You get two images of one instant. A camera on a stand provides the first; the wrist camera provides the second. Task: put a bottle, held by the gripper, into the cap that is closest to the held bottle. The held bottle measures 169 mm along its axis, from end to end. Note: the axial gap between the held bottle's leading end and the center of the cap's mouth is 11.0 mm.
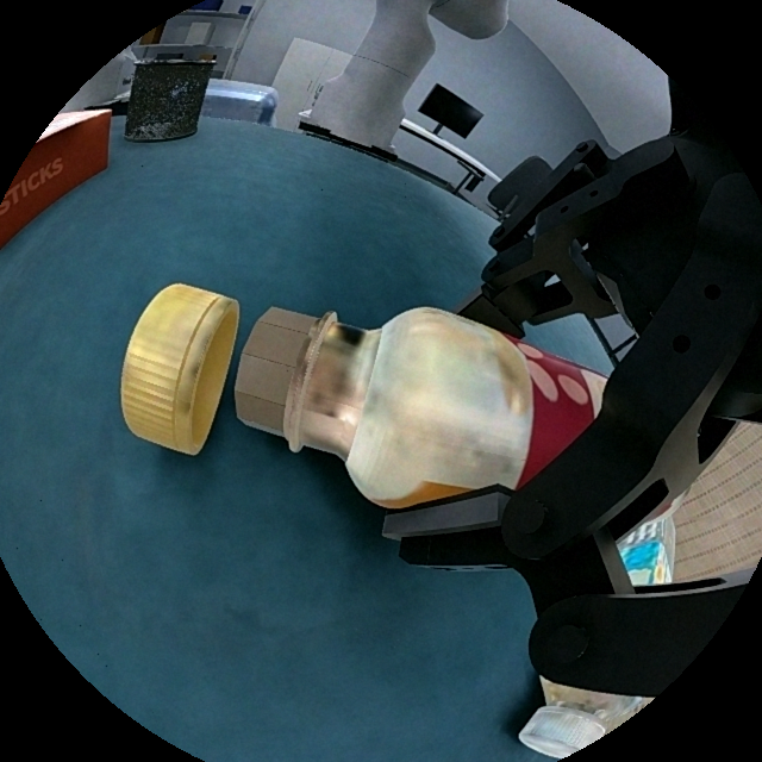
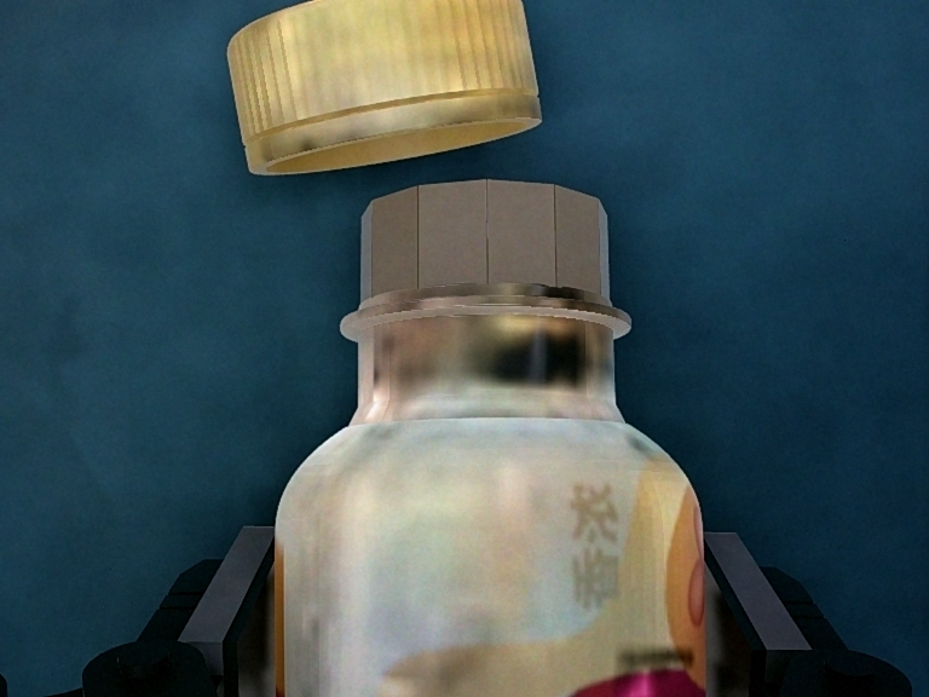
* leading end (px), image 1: [262, 366]
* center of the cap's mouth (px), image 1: [214, 377]
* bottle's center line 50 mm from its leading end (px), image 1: [433, 412]
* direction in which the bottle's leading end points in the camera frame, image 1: [-0.96, -0.26, -0.08]
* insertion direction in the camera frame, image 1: [-0.89, -0.27, -0.37]
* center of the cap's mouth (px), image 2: [396, 148]
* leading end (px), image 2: [484, 216]
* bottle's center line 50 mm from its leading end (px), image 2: [488, 583]
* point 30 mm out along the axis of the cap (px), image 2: [435, 366]
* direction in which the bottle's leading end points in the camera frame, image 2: [-0.01, -0.99, 0.15]
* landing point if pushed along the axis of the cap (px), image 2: [470, 137]
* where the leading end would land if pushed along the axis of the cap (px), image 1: [226, 355]
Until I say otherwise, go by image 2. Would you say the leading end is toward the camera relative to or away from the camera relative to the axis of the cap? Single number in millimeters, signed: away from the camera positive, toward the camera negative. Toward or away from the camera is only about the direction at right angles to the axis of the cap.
3.8
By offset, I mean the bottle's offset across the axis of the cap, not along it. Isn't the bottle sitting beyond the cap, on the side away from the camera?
Yes
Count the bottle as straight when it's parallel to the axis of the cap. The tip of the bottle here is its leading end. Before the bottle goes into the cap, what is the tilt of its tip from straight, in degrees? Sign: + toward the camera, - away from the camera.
-14.8°
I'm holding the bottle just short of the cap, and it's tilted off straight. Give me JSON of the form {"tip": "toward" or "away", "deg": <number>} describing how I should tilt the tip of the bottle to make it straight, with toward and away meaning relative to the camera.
{"tip": "toward", "deg": 14.8}
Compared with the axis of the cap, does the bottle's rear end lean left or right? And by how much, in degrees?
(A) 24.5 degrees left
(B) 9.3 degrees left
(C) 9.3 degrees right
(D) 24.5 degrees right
B
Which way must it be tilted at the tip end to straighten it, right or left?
left
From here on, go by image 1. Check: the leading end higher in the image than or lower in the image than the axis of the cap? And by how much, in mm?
higher, 6.6 mm
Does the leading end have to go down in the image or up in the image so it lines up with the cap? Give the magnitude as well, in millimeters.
down, 6.6 mm
